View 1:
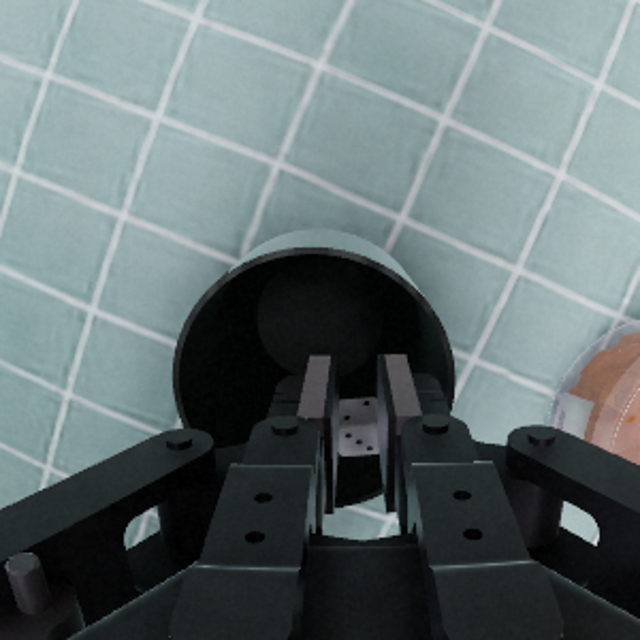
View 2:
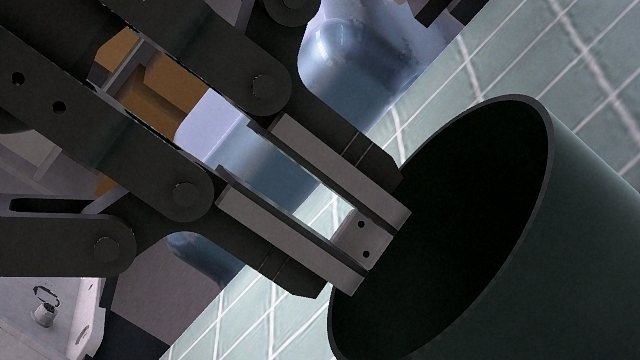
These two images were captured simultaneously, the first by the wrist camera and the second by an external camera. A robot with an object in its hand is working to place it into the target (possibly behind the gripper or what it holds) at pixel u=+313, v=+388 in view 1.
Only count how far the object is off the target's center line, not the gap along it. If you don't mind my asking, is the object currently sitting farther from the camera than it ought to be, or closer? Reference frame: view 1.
farther
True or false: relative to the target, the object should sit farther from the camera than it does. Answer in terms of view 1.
False
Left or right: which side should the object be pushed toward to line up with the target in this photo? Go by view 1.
left
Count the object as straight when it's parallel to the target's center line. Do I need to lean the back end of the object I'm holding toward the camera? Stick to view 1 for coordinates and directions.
Yes.
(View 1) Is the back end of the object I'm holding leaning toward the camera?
No.
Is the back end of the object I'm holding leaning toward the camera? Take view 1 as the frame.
No.
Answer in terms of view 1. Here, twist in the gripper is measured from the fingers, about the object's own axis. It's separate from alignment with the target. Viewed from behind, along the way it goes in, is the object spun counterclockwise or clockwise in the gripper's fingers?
counterclockwise
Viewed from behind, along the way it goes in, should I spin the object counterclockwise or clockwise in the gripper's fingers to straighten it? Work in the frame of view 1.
clockwise
